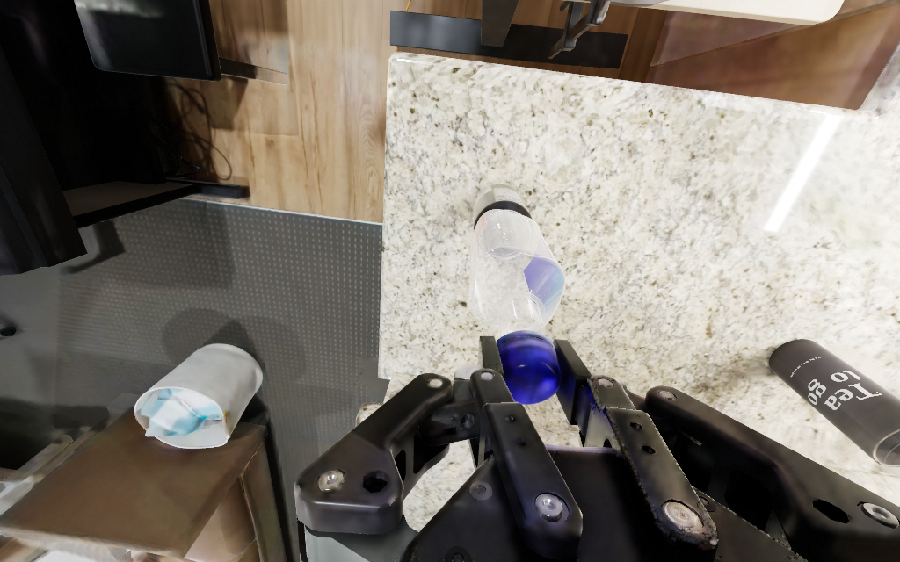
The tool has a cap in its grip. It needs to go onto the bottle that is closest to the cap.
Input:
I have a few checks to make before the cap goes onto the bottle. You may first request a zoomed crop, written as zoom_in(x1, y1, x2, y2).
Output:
zoom_in(460, 250, 640, 430)
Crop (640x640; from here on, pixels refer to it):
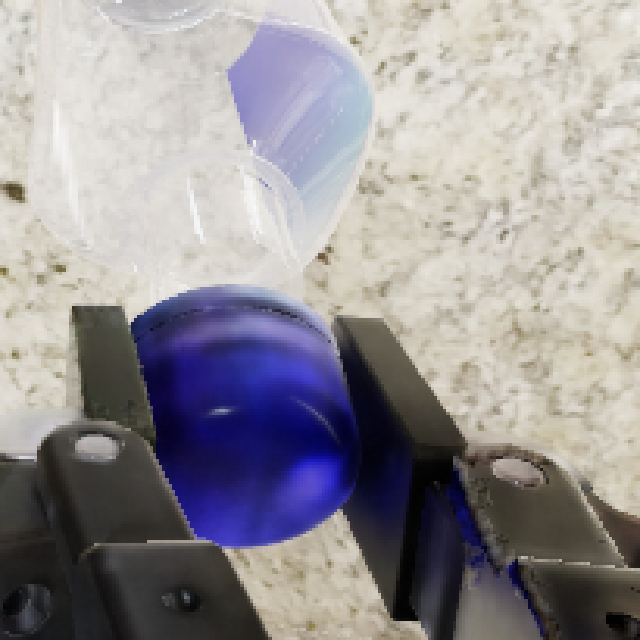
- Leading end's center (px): (222, 365)
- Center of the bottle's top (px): (226, 293)
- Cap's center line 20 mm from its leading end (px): (244, 487)
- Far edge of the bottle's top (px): (238, 355)
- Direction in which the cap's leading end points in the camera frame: [0.04, -0.57, 0.82]
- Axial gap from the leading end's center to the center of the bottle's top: 34.1 mm
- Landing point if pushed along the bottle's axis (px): (197, 233)
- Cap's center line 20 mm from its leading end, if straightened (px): (242, 469)
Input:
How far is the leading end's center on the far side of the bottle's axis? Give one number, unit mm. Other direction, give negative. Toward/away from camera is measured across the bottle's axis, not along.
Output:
-12.4
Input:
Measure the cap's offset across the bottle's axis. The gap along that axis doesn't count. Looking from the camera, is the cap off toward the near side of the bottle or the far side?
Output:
Near side
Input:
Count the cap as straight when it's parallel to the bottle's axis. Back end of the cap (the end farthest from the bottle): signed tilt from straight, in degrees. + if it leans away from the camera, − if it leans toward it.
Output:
9.1°
